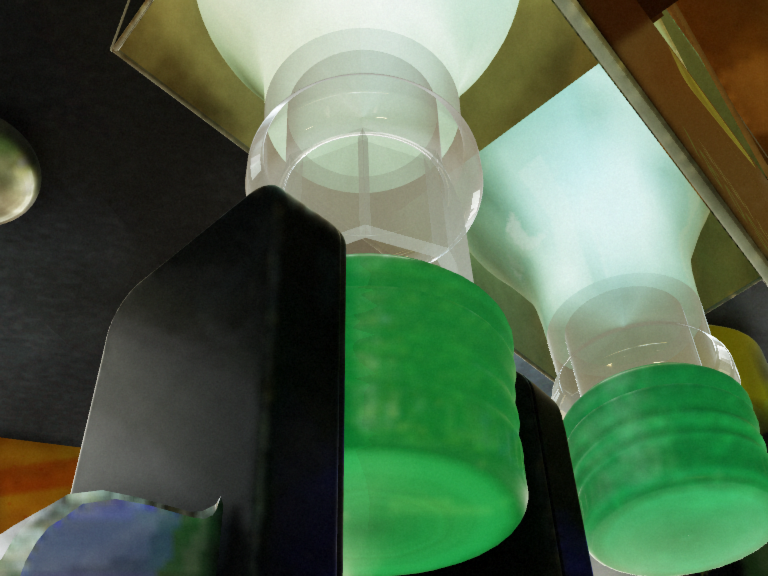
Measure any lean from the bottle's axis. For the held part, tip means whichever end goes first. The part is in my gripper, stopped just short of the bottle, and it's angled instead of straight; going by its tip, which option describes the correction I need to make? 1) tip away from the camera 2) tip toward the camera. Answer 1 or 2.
1
